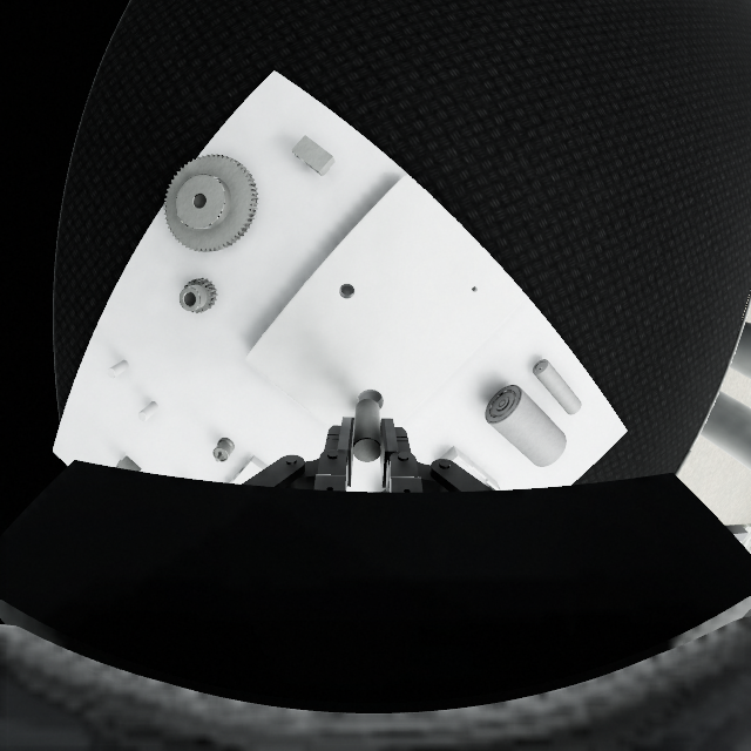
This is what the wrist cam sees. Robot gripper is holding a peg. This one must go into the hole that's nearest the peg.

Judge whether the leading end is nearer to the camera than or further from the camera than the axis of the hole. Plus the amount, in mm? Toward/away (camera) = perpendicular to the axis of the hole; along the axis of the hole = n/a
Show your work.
Leading end at (367, 409), hole at (370, 401)
Gap along the axis ≈ 0.9 mm
Pushed straight in, it lands at (367, 408)
Its miss has a component of 7.1 px further from the camera
Scale that way ≈ 1.4 px/mm
Offset = 7.1 / 1.4 = 5.1 mm
Answer: Further, 5.1 mm
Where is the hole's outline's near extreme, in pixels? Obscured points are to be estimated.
(370, 389)
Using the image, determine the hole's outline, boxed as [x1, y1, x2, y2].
[357, 389, 383, 413]
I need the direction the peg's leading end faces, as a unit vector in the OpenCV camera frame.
[-0.01, -0.36, 0.93]
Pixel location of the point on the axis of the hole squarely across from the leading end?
(370, 402)
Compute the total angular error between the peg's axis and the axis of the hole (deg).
1°
